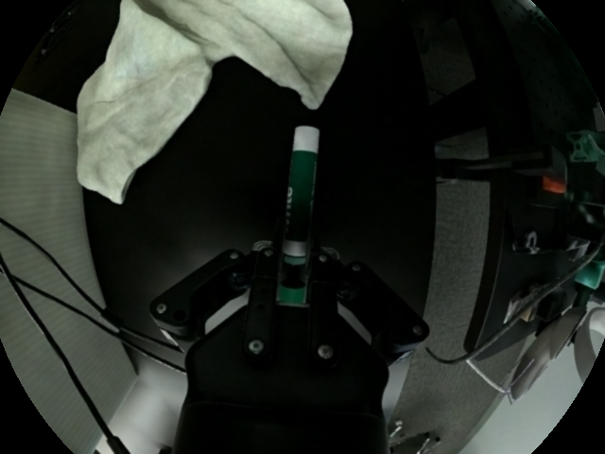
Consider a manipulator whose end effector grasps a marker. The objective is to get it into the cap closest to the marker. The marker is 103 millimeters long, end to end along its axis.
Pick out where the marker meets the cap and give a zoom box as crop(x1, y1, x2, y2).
crop(240, 170, 370, 300)
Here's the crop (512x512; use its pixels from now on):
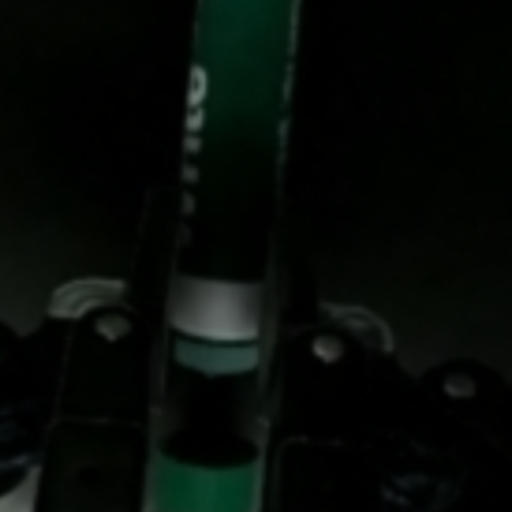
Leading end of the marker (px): (213, 377)
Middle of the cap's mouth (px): (208, 448)
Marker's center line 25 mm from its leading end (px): (225, 250)
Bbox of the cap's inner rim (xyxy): [165, 432, 251, 465]
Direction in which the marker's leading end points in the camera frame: [-0.10, 0.98, 0.14]
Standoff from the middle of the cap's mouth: 15 mm
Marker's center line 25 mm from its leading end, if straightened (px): (223, 250)
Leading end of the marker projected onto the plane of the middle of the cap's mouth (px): (207, 450)

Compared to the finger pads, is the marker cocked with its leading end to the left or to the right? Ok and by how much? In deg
0.5° right

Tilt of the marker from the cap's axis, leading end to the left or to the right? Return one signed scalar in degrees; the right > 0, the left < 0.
-0.6
